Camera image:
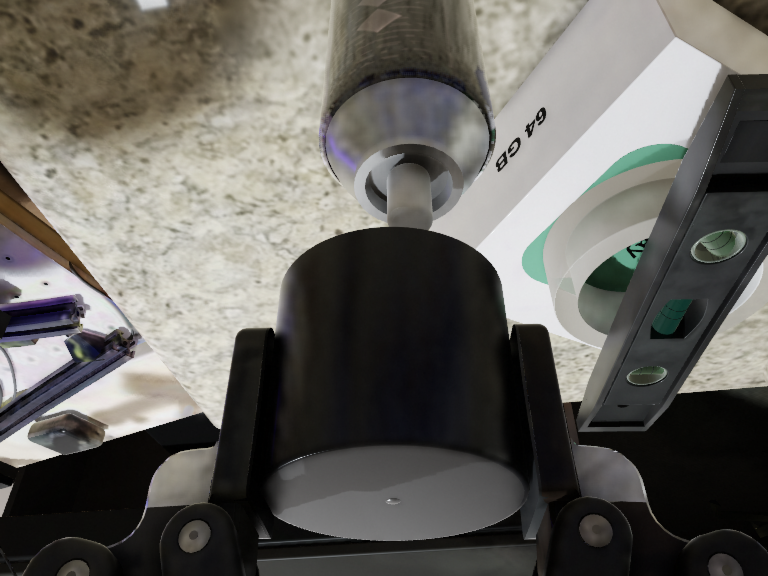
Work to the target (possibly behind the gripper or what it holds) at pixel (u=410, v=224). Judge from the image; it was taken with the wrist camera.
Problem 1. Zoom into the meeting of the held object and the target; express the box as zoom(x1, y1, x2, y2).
zoom(230, 130, 560, 460)
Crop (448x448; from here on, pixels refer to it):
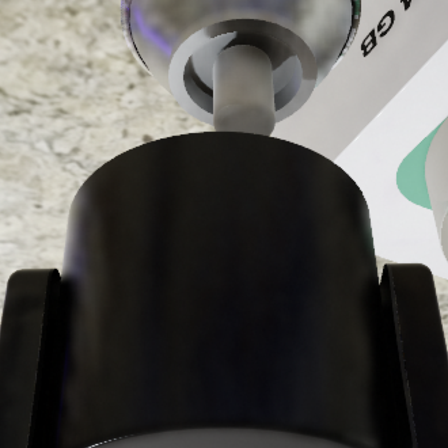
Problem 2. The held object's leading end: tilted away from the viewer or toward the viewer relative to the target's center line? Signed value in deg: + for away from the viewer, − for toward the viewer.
-1
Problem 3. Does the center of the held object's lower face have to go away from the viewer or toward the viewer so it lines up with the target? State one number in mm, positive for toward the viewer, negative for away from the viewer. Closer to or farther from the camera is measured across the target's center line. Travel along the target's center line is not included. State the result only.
-2.0
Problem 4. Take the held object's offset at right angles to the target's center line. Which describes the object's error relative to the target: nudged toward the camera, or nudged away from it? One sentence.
It's nudged toward the camera.
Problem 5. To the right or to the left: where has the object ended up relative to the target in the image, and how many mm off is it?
To the left, 5.1 mm
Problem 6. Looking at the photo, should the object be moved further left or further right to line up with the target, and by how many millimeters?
Further right, 5.1 mm
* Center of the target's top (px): (244, 127)
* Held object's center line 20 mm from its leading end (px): (219, 334)
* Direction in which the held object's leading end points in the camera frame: [0.00, -0.79, 0.61]
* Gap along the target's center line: 26.7 mm
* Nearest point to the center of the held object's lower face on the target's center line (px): (248, 239)
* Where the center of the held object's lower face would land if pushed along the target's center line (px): (217, 121)
